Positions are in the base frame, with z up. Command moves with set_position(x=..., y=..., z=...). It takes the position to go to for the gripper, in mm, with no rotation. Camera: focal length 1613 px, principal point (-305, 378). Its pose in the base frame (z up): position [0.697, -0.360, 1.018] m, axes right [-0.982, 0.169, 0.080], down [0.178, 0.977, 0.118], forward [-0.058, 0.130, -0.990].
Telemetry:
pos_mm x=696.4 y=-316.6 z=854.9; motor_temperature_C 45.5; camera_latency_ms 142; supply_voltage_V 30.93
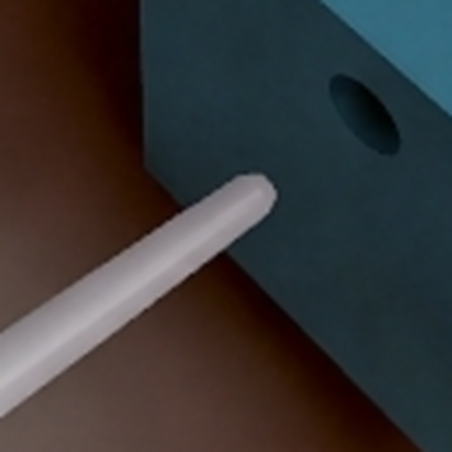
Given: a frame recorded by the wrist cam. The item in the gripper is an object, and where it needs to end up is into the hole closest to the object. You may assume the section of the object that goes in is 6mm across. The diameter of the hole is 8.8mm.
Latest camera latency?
142 ms
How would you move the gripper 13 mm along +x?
set_position(x=709.4, y=-316.6, z=854.9)
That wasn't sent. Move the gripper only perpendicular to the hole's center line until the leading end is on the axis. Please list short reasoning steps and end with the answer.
Now at x=696.4 y=-316.6 z=854.9
Move by x=0.8 y=-1.7 z=7.8
x: 696.4 + 0.8 = 697.2
y: -316.6 - 1.7 = -318.3
z: 854.9 + 7.8 = 862.7
Answer: set_position(x=697.2, y=-318.3, z=862.7)
